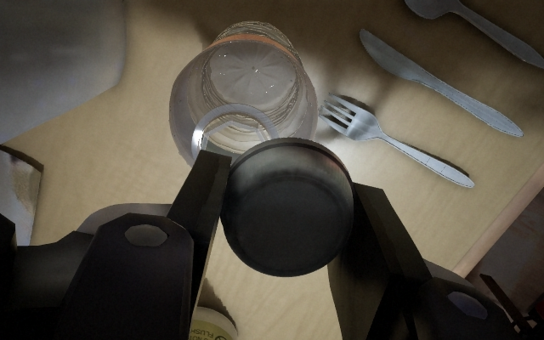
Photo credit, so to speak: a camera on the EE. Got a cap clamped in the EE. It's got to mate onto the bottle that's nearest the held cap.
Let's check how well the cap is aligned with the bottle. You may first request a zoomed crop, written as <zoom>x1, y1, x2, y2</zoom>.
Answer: <zoom>160, 0, 420, 260</zoom>
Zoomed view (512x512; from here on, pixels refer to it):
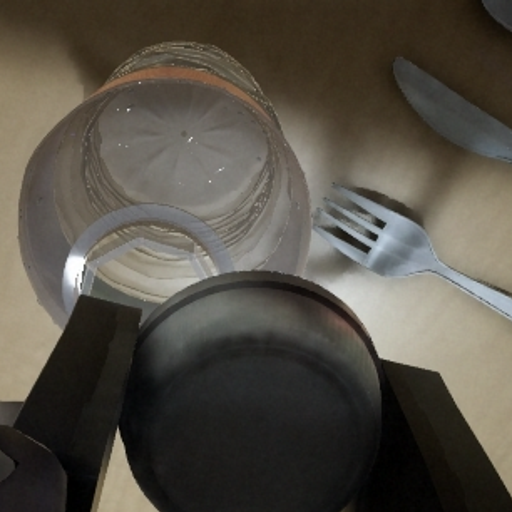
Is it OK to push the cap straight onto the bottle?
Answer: Not yet. Move the cap 14 mm left and 8 mm away from the camera. Then push it straight on.
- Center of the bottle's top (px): (147, 307)
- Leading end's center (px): (249, 394)
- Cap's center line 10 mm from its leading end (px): (252, 440)
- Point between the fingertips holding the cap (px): (243, 403)
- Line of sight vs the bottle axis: 21 degrees
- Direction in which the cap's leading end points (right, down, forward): [0.00, -0.40, 0.91]
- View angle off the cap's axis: 28 degrees
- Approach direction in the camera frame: [-0.02, -0.38, 0.92]
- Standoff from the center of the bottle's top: 46 mm
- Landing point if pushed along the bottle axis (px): (235, 269)
